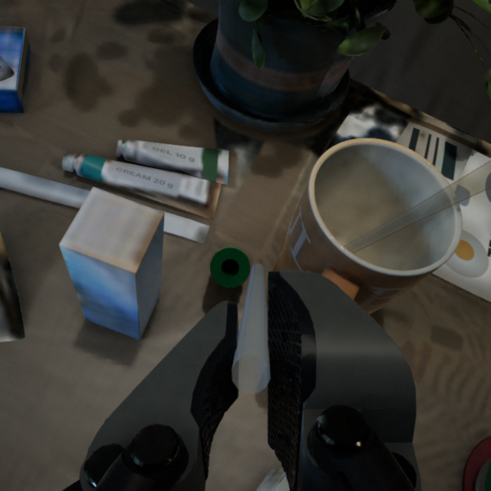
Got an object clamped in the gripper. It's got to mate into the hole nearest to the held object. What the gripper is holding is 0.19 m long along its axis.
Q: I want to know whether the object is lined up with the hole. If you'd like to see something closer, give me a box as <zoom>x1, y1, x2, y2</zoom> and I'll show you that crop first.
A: <zoom>200, 200, 320, 320</zoom>
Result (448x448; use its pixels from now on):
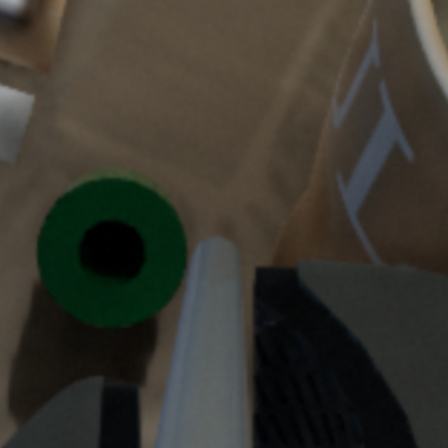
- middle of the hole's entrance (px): (112, 253)
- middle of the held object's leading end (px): (216, 260)
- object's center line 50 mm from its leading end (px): (213, 302)
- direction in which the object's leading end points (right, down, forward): [0.03, -0.06, 1.00]

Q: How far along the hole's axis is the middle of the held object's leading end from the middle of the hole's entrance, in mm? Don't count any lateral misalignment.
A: Can't tell exactly when looking along the axis: roughly 1 to 33 mm. A side view would help.
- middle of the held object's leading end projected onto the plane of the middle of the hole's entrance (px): (208, 245)

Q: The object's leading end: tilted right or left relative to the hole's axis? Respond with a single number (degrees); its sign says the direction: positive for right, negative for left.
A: 3

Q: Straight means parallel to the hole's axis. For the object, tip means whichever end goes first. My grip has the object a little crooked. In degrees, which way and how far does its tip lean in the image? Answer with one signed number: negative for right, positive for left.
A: -3°

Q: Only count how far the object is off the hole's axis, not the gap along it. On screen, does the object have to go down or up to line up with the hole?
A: Down

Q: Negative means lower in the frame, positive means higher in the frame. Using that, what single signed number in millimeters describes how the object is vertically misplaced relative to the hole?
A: +1.3 mm

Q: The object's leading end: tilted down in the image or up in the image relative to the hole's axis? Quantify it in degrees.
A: up, 1 deg
